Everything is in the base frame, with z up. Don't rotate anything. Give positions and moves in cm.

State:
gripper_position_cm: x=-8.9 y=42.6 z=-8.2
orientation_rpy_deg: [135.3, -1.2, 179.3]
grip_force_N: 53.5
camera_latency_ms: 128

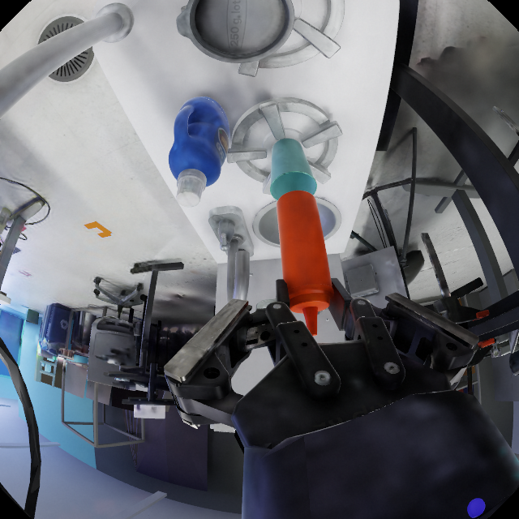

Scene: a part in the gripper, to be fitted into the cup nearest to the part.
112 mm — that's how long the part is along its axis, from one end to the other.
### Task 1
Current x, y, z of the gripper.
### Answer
x=-8.9 y=42.6 z=-8.2
